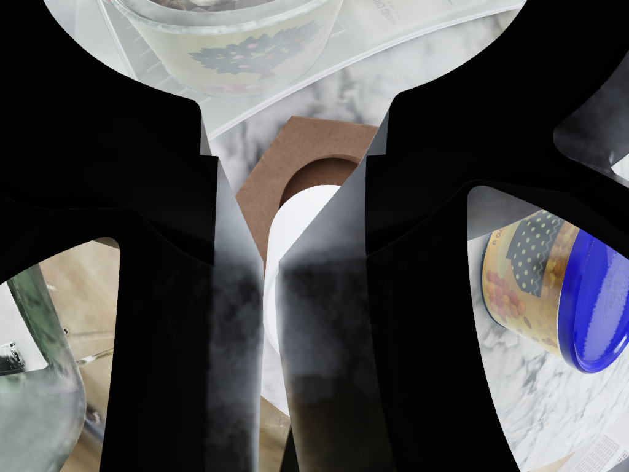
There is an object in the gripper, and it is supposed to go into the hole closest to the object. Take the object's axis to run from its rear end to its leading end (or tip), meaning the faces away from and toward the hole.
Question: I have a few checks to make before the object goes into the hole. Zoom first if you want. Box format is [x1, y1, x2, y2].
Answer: [190, 50, 510, 370]
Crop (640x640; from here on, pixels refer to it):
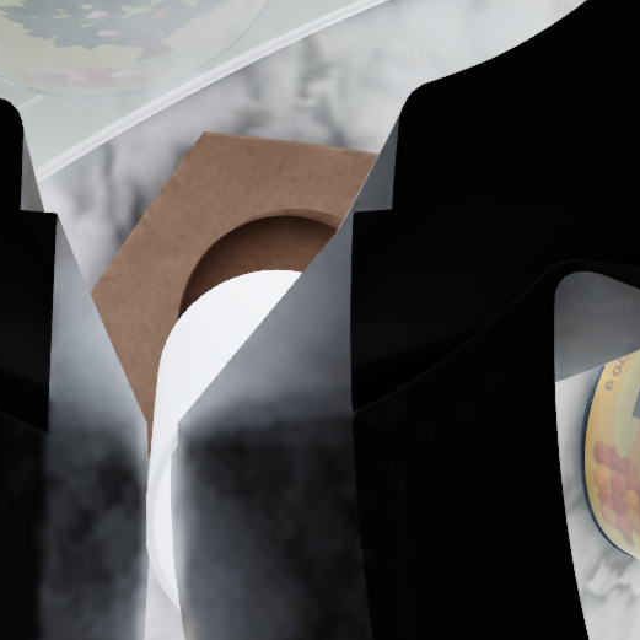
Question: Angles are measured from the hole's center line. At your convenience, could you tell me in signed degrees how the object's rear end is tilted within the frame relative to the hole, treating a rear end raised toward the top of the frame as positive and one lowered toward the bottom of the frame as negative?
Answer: -15°
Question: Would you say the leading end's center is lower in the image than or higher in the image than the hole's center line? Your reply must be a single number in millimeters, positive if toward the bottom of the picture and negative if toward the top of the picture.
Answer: 9
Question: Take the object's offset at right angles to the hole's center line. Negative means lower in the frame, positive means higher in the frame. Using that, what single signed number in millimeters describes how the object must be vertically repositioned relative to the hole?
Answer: +9 mm
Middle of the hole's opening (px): [298, 330]
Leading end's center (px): [271, 378]
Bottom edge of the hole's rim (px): [297, 449]
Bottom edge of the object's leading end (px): [266, 476]
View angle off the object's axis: 24°
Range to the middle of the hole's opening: 12.8 cm
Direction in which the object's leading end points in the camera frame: [-0.12, -0.37, 0.92]
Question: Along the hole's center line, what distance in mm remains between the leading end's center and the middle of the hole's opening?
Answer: Unclear from nearly end-on: probably 0 to 13 mm. A side view would settle it.
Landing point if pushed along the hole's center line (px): [265, 375]
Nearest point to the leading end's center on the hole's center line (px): [305, 331]
